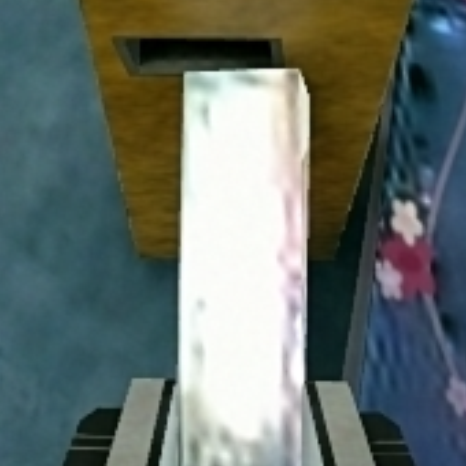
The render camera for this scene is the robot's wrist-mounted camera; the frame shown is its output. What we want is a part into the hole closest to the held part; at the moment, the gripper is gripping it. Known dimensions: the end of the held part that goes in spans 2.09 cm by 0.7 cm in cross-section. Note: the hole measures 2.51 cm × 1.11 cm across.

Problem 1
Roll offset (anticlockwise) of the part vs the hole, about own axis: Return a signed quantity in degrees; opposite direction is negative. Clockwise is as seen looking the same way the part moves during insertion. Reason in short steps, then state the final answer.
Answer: Across its leading end, its midline runs from (188, 78) to (304, 75)
Matched to the hole, that would run from (187, 75) to (303, 78)
So it's rolled about 7° anticlockwise
Answer: 7
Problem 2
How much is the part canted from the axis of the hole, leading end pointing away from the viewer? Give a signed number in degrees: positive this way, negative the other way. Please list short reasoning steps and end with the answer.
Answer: If it were straight, the part would be seen about 60° from end-on
It's seen about 69° from end-on
Its rear end leans 69 - 60 = 9° away from the viewer, so its leading end points toward the viewer
Answer: -9
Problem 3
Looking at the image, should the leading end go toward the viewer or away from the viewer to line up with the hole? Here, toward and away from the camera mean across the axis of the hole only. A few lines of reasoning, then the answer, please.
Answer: Leading end at (245, 76), hole at (201, 56)
Gap along the axis ≈ 1.2 mm
Pushed straight in, it lands at (245, 70)
Its miss has a component of 12.9 px away from the viewer
Scale that way ≈ 2.97 px/mm
Offset = 12.9 / 2.97 = 4.3 mm
Answer: toward
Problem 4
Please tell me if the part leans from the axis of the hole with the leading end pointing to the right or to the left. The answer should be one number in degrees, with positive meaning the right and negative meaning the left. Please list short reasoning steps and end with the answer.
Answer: Leading end at (245, 76)
50 mm back along its center line: (239, 368)
If it were straight, that would be at (244, 361)
The difference has a component of 3.5 px to the left
At about 6.33 px/mm, that's 3.5 / 6.33 = 0.6 mm
Its rear end leans asin(0.6 / 50) = 1° that way, so its leading end points to the right
Answer: 1
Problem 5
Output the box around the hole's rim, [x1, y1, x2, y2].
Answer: [124, 39, 274, 74]
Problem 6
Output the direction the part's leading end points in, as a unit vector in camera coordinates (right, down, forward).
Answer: [0.02, -0.99, 0.14]
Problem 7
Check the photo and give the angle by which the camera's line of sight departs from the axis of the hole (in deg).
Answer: 59
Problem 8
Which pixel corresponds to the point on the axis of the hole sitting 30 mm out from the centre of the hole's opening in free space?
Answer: (196, 221)
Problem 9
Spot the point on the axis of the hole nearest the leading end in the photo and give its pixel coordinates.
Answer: (200, 63)
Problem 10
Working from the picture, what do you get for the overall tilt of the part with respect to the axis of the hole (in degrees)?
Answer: 9
